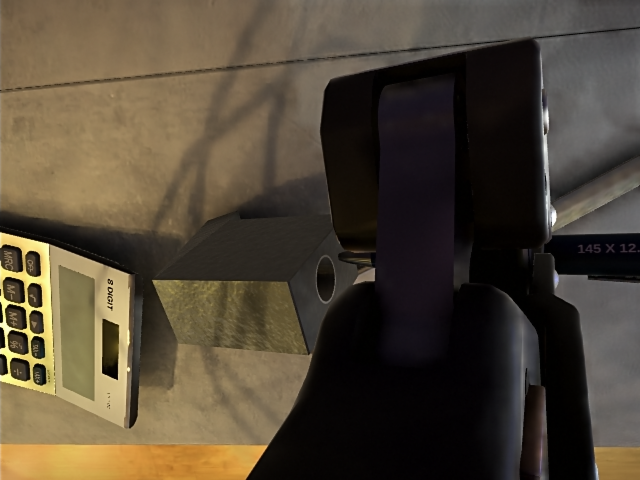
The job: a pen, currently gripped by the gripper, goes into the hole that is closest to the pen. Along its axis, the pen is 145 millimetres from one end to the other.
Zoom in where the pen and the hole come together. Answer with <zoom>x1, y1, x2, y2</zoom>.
<zoom>270, 190, 400, 320</zoom>
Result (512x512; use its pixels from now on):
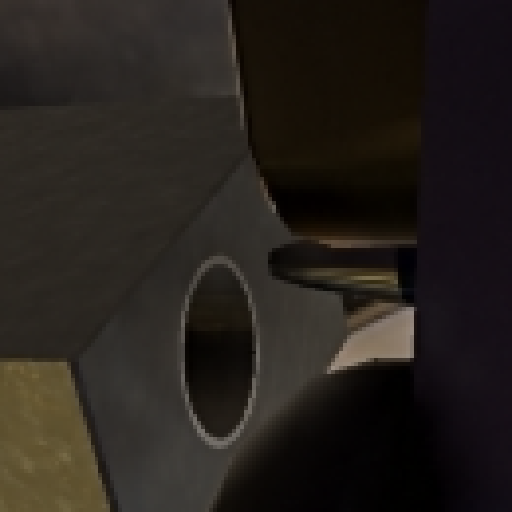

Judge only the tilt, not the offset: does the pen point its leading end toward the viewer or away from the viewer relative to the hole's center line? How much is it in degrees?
1 deg away

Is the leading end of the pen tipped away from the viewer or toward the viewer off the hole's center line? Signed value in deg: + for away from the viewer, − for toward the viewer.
1

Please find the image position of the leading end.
(274, 263)

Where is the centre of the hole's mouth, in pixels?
(220, 351)

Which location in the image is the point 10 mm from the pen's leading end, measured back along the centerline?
(372, 262)

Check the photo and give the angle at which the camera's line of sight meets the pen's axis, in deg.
65

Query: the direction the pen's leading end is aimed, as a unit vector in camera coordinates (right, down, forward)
[-0.89, 0.03, 0.45]

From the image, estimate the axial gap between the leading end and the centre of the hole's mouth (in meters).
0.005

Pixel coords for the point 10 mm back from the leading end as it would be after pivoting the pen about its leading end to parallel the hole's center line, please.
(372, 262)

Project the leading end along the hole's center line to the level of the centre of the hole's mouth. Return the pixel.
(231, 263)
